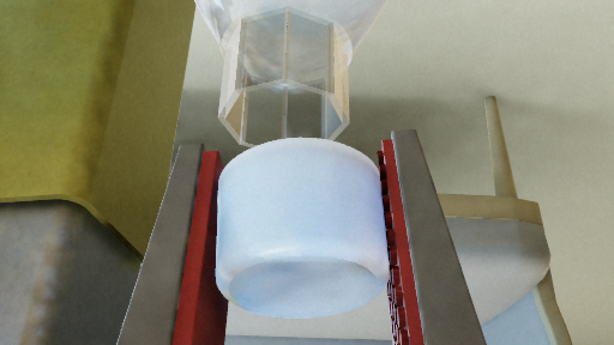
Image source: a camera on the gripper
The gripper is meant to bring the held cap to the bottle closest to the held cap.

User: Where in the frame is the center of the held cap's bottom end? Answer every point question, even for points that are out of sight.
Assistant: (299, 183)
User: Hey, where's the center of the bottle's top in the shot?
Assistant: (284, 121)
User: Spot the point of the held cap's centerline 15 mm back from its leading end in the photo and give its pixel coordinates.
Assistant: (302, 251)
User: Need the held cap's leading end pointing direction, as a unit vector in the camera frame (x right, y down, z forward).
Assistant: [-0.04, -0.82, 0.57]
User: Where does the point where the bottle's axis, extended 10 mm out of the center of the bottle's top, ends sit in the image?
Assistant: (281, 162)
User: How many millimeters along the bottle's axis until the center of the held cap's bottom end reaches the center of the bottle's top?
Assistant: 12.5 mm
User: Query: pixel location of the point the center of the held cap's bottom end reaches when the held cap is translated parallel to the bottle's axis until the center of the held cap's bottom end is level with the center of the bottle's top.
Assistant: (301, 132)
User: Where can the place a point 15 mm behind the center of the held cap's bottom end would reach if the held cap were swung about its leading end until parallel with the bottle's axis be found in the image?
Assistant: (297, 254)
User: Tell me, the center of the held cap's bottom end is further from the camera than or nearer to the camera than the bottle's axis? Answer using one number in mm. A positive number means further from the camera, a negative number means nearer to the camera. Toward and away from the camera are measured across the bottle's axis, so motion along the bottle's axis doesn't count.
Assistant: 3.6
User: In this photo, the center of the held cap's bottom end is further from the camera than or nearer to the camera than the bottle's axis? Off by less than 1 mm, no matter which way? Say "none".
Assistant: Further
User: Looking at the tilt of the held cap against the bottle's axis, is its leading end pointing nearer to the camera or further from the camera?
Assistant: Further
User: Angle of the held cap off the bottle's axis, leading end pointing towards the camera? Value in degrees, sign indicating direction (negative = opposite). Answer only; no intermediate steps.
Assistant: -4
